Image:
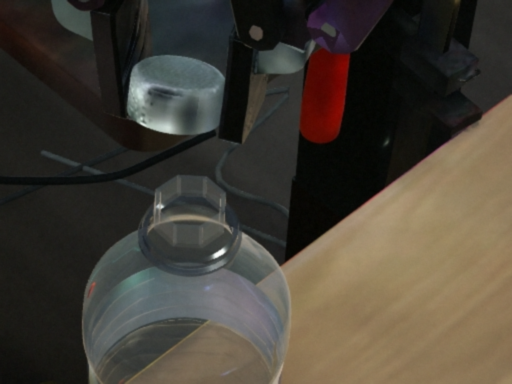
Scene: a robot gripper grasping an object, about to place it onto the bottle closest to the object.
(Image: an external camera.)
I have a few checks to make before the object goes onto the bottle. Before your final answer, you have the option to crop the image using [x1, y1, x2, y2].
[20, 10, 310, 300]
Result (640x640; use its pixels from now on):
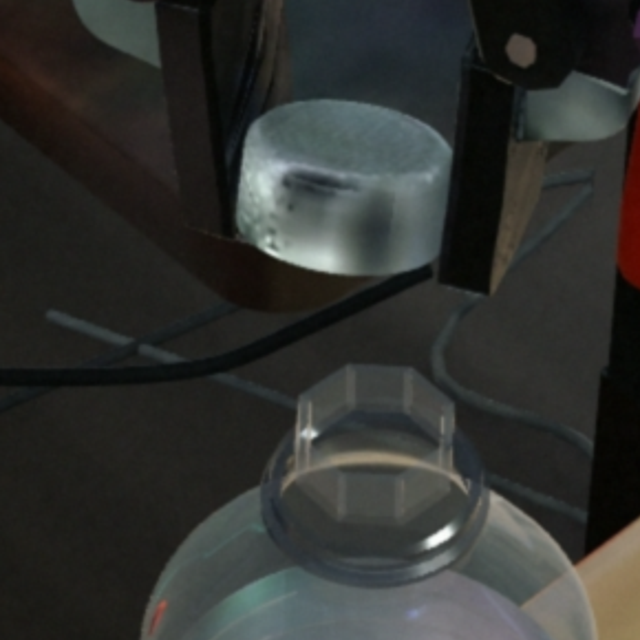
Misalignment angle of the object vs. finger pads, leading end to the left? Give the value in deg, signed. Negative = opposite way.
+1
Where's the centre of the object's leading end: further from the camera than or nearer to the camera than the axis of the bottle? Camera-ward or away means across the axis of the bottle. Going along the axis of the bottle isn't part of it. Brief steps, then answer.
Leading end at (340, 227), bottle at (375, 422)
Gap along the axis ≈ 31.5 mm
Pushed straight on, it lands at (340, 399)
Its miss has a component of 23.3 px further from the camera
Scale that way ≈ 5.84 px/mm
Offset = 23.3 / 5.84 = 4.0 mm
=> further
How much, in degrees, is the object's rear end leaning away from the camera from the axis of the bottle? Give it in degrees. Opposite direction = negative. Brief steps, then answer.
Leading end at (340, 227)
10 mm back along its center line: (350, 151)
If it were straight, that would be at (340, 167)
The difference has a component of 20.4 px further from the camera
At about 5.83 px/mm, that's 20.4 / 5.83 = 3.5 mm
Its rear end leans asin(3.5 / 10) = 20° that way, so its leading end points nearer to the camera
=> +20
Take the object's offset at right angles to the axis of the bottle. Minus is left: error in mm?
-4.4 mm
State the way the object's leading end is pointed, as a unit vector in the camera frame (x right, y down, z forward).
[-0.14, 0.88, 0.46]
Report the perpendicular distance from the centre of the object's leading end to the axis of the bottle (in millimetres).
5.9
